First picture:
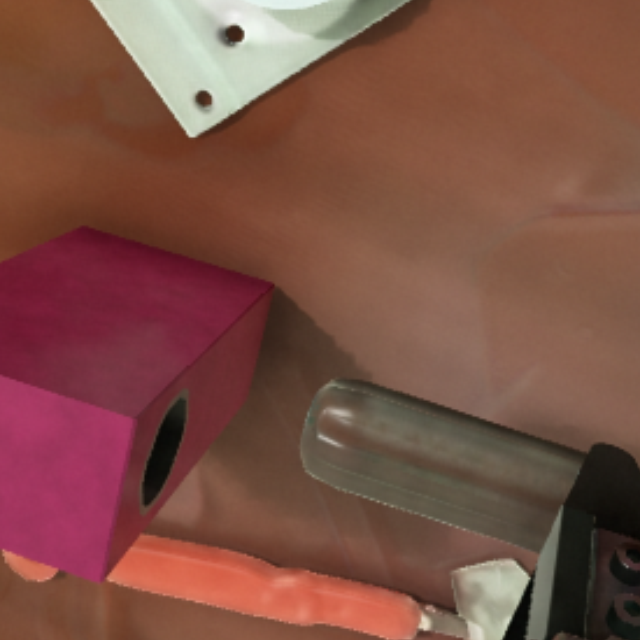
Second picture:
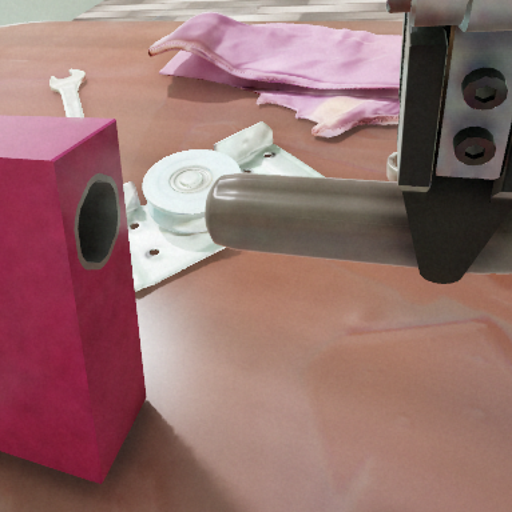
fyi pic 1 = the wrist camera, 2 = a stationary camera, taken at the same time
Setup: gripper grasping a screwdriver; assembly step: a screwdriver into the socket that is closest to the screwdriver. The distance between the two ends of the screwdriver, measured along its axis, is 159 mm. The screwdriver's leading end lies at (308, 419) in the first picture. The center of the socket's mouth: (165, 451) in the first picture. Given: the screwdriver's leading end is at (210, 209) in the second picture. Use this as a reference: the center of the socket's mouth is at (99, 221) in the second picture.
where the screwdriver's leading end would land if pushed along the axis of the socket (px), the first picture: (182, 379)
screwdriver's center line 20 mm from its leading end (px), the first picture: (411, 453)

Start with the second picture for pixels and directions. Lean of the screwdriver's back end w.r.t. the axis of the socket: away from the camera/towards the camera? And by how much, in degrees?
1 degree towards
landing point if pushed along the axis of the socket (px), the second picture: (123, 201)

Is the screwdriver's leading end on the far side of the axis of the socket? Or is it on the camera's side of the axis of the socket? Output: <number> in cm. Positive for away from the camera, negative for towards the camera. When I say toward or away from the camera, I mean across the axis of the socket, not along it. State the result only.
1.37
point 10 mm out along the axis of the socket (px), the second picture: (134, 225)
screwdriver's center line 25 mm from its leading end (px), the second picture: (308, 217)
